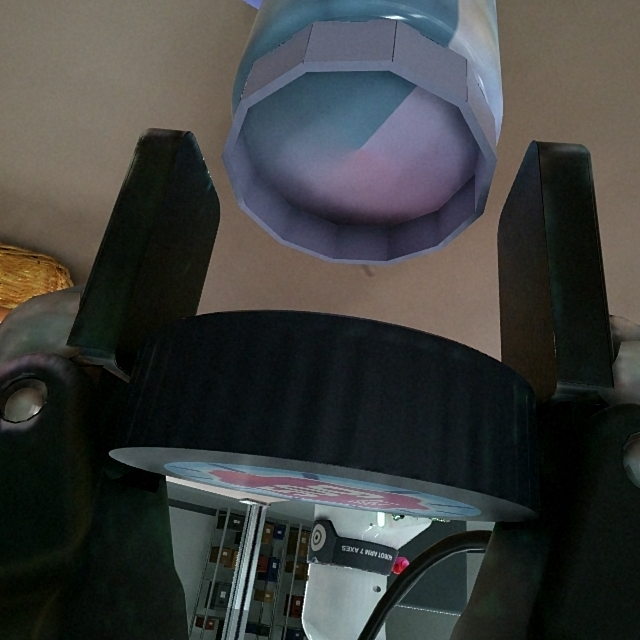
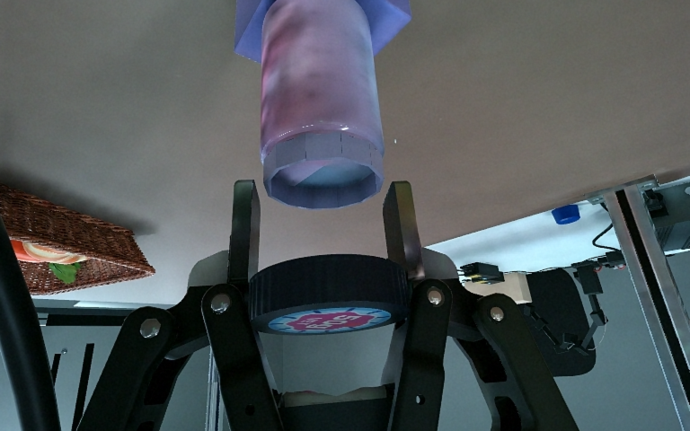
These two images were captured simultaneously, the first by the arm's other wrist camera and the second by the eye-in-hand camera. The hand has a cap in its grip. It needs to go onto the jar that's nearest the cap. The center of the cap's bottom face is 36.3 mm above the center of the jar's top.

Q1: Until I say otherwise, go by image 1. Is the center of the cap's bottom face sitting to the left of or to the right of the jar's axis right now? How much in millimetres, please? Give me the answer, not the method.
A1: 0.7 mm right
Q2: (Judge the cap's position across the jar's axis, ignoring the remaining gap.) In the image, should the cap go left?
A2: Yes
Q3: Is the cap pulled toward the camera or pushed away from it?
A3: pushed
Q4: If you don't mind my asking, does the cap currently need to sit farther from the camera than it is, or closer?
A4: closer
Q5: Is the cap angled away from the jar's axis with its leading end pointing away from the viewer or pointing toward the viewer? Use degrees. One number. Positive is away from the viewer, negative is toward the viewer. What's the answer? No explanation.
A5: -5.5
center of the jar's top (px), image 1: x=355, y=185
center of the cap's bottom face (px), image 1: x=332, y=390
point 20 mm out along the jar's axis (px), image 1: x=341, y=282
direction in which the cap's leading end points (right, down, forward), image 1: [0.14, -0.90, 0.40]
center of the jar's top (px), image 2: x=324, y=187
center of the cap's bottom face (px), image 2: x=328, y=280
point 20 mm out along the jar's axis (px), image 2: x=326, y=237
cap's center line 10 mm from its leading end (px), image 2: x=330, y=310
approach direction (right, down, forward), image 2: [-0.07, -0.93, 0.36]
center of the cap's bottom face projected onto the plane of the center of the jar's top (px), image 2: x=323, y=184
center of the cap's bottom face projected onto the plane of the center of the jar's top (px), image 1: x=358, y=197
